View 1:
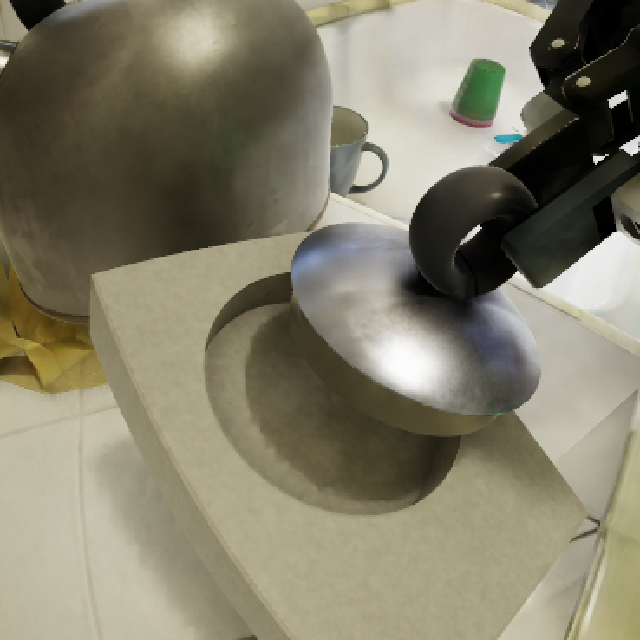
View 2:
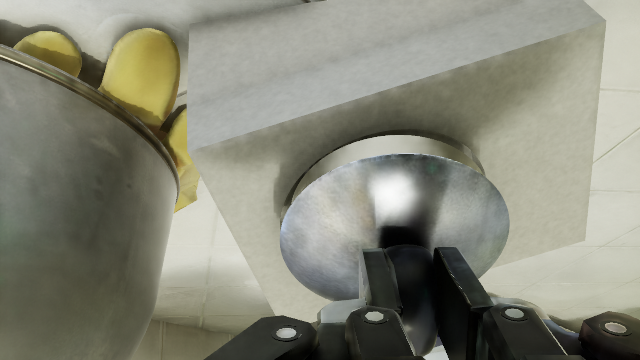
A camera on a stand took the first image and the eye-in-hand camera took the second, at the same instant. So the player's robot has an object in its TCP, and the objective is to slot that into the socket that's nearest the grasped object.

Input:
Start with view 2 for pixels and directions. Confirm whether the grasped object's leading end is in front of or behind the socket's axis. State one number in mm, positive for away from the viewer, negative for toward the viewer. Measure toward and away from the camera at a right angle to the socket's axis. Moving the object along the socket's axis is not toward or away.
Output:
-14.9
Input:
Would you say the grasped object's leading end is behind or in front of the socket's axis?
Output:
In front
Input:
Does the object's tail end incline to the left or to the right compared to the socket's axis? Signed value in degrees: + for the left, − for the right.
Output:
9
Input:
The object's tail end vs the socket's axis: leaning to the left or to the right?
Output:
Left
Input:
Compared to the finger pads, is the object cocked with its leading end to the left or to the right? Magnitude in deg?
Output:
0°
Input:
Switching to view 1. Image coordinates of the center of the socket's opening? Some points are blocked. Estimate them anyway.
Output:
[345, 377]
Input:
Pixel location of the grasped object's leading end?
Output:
[405, 337]
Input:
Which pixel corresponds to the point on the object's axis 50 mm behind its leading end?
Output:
[503, 188]
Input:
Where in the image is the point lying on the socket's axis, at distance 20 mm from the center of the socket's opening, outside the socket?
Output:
[377, 334]
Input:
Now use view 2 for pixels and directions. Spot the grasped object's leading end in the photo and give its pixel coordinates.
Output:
[389, 213]
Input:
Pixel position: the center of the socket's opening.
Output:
[385, 214]
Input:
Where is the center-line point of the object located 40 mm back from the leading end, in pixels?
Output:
[404, 311]
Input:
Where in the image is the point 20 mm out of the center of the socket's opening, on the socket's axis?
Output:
[399, 254]
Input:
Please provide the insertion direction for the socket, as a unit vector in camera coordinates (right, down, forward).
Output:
[-0.17, -0.66, 0.73]
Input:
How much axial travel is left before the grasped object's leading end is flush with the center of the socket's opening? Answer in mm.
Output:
13.6 mm
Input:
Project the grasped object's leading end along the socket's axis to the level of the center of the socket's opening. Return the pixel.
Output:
[379, 186]
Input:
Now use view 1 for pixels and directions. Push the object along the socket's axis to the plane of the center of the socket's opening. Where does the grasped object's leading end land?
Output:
[382, 364]
